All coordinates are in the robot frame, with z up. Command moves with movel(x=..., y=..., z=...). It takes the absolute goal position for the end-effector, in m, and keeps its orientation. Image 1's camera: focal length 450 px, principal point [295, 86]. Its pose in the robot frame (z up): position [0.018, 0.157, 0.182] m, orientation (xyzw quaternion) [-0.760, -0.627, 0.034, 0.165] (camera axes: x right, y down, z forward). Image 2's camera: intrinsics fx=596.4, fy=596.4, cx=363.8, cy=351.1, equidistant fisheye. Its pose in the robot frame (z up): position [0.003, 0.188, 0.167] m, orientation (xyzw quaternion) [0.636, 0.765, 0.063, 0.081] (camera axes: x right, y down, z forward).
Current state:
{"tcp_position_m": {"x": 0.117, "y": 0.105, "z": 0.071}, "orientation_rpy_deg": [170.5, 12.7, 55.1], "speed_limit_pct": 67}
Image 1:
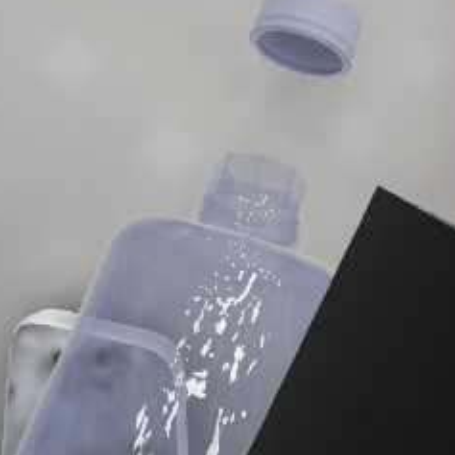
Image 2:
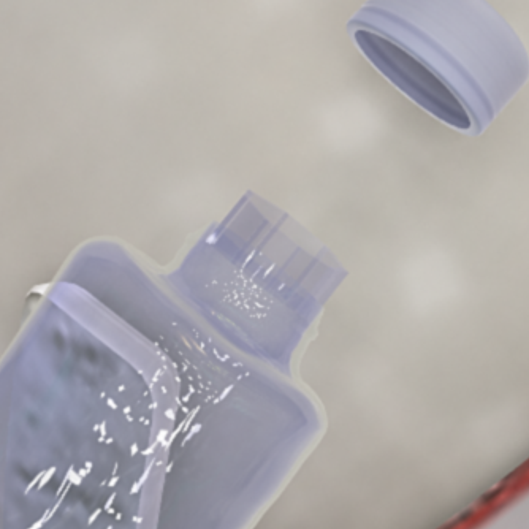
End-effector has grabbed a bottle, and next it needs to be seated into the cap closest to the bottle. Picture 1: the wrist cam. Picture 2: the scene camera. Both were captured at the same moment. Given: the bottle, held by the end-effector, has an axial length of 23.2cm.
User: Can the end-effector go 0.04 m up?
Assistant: movel(x=0.117, y=0.105, z=0.111)
